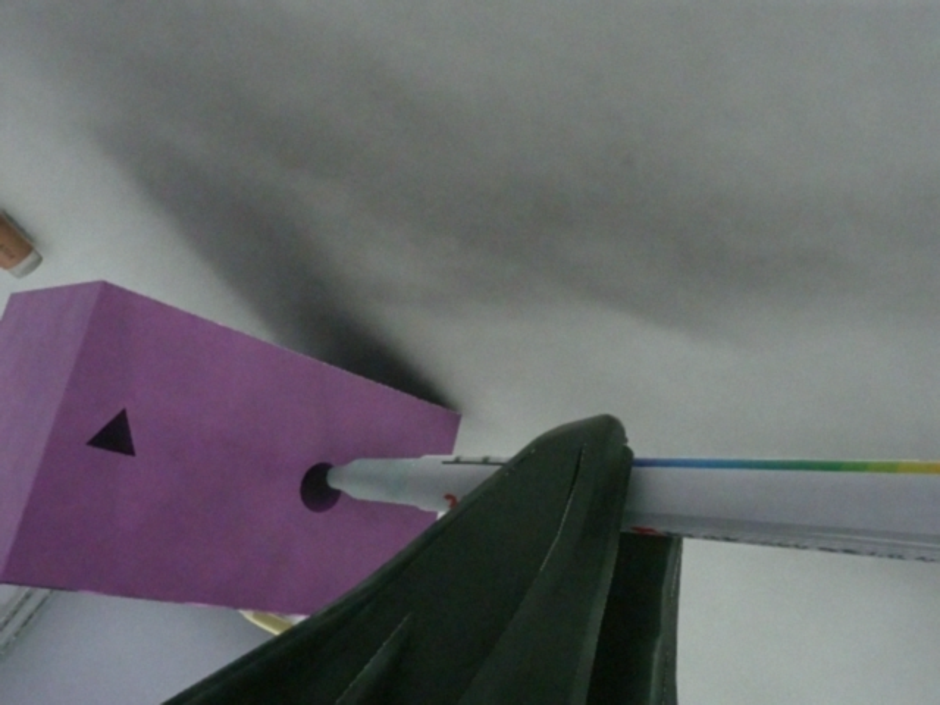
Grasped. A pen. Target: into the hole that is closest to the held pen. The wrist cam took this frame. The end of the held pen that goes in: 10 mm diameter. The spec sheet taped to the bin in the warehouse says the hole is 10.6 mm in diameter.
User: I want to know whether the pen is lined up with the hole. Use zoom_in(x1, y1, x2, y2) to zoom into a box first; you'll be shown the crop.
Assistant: zoom_in(260, 390, 430, 560)
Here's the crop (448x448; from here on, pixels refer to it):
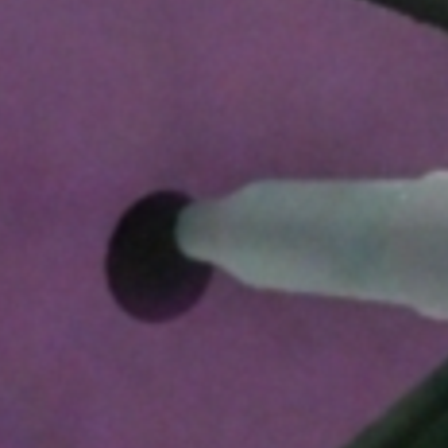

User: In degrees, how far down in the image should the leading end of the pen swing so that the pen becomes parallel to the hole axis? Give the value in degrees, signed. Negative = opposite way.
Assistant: -5

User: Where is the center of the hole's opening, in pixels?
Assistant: (162, 256)

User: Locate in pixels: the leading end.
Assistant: (170, 228)

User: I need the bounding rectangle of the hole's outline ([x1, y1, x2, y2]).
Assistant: [105, 190, 216, 323]

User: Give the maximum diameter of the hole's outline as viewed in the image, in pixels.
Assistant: 136 px

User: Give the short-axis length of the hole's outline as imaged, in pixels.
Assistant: 109 px

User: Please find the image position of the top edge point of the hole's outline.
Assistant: (179, 190)

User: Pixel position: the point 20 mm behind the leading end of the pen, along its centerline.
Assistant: (324, 237)

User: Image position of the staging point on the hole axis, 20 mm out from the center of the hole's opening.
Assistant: (315, 292)

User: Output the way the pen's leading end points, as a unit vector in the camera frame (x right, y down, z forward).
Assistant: [-0.70, 0.08, 0.71]

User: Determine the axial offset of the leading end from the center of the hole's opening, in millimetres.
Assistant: 0 mm

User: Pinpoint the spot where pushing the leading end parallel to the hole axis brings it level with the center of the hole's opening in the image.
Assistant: (167, 227)

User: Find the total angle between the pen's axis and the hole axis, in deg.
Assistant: 5 degrees
